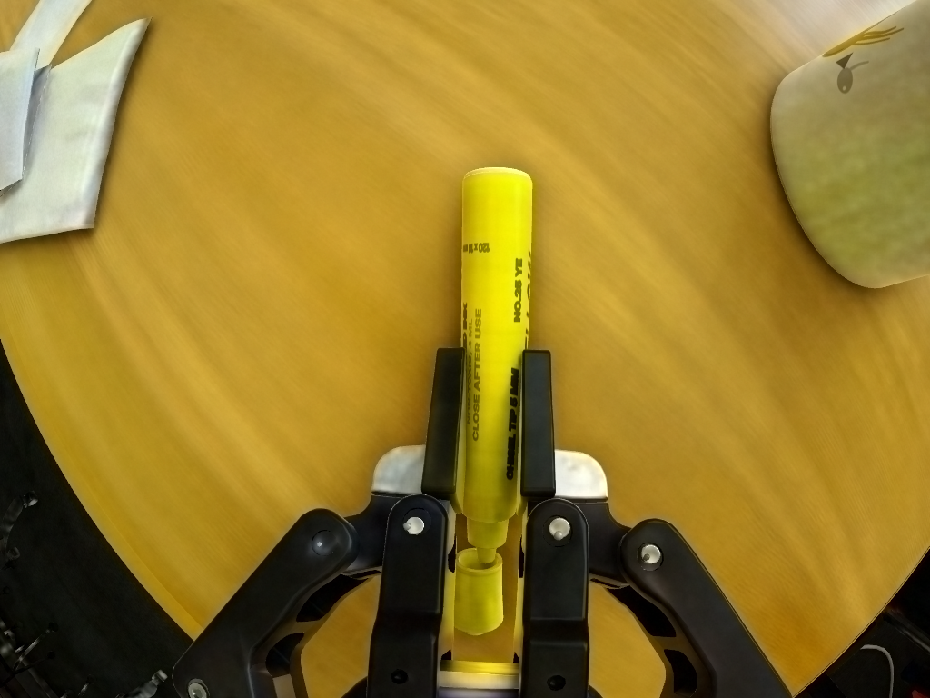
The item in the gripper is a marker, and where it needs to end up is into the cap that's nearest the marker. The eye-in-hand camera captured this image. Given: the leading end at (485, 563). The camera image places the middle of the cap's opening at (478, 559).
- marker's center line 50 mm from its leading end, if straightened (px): (492, 404)
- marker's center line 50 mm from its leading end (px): (492, 406)
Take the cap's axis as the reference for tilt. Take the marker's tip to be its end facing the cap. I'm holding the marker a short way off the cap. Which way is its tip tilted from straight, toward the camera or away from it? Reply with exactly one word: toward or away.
away
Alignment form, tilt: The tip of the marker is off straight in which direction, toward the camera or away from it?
The tip is off straight by 3° away from the camera.
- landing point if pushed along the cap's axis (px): (485, 568)
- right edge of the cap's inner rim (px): (498, 559)
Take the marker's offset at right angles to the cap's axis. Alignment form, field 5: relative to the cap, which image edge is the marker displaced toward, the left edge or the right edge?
Right edge
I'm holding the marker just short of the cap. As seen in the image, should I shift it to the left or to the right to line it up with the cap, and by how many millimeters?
To the left, 2.3 mm
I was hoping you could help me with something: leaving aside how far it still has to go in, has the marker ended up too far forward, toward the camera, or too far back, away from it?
forward
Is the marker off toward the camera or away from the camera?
toward the camera
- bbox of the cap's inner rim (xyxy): [458, 549, 497, 569]
